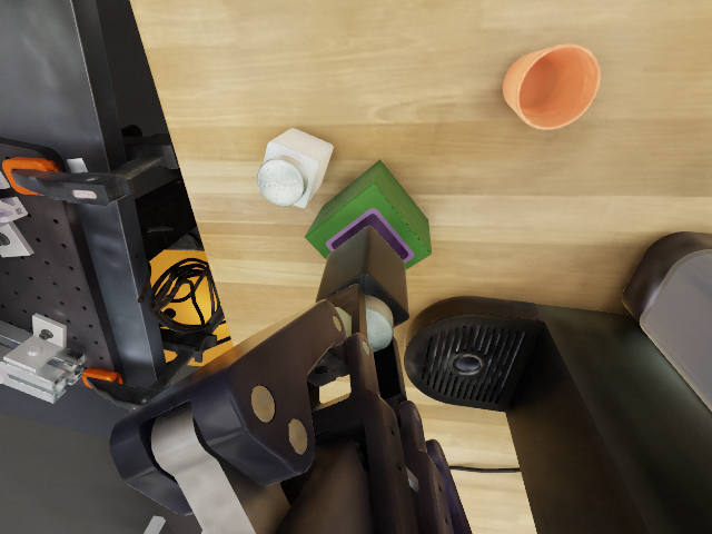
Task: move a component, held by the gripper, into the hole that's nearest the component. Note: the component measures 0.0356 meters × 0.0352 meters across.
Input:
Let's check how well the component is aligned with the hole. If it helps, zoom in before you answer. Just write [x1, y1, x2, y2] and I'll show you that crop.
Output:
[300, 160, 460, 320]
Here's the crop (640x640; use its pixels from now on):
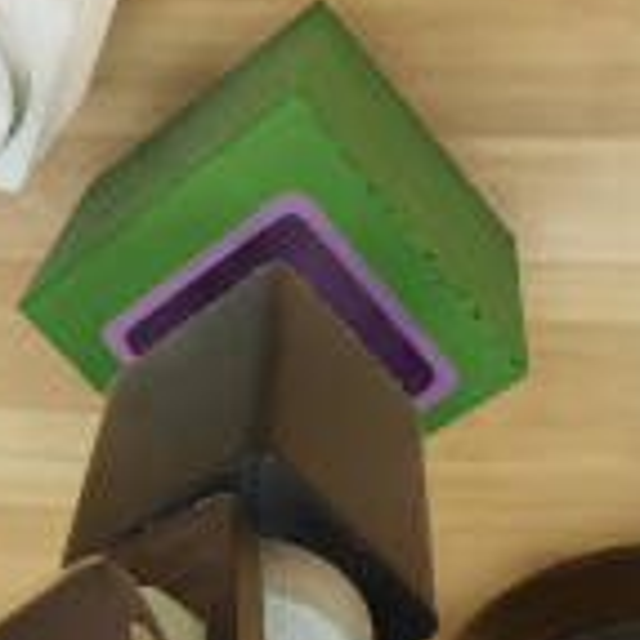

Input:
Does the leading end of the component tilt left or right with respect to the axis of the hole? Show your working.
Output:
Leading end at (265, 396)
30 mm back along its center line: (255, 511)
If it were straight, that would be at (241, 506)
The difference has a component of 14.8 px right
At about 7.4 px/mm, that's 14.8 / 7.4 = 2.0 mm
Its tail end leans asin(2.0 / 30) = 4° that way, so its leading end points left
=> left

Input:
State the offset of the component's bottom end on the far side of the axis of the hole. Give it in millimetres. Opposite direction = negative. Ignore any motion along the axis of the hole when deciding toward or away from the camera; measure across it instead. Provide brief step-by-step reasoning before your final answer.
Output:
Leading end at (265, 396), hole at (278, 358)
Gap along the axis ≈ 27.7 mm
Pushed straight in, it lands at (283, 315)
Its miss has a component of 43.0 px closer to the camera
Scale that way ≈ 5.11 px/mm
Offset = 43.0 / 5.11 = 8.4 mm
=> -8.4
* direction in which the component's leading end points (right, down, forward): [0.07, -0.54, 0.84]
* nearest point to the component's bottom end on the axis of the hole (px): (260, 442)
